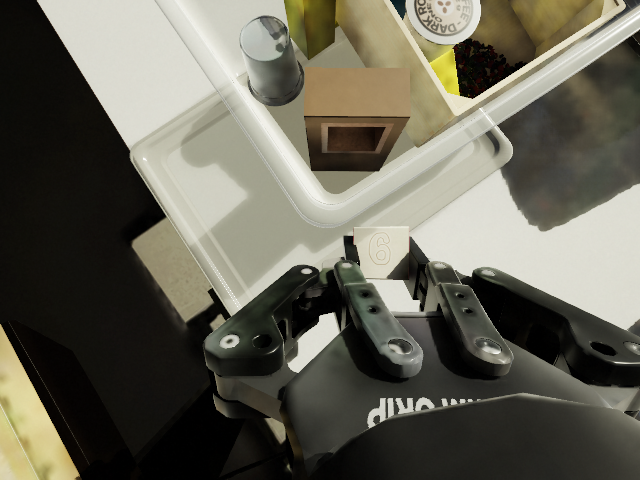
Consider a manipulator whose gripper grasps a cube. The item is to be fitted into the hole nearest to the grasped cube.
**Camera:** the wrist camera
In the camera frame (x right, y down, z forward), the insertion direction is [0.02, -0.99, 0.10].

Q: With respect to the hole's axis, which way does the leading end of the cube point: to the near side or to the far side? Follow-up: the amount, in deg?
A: 1° to the near side

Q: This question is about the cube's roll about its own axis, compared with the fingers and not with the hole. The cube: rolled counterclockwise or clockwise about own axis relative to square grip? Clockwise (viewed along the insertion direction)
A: Counterclockwise

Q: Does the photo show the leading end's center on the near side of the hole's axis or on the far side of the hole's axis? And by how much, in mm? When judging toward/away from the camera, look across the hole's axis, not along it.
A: 1.3 mm to the near side

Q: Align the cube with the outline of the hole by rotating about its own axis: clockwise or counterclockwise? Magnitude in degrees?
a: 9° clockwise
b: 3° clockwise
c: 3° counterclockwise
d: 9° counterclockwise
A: a
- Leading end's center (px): (379, 229)
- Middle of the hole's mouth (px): (353, 140)
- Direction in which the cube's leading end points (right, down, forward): [0.02, -1.00, 0.09]
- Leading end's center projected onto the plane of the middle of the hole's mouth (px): (379, 137)
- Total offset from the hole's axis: 16.1 mm
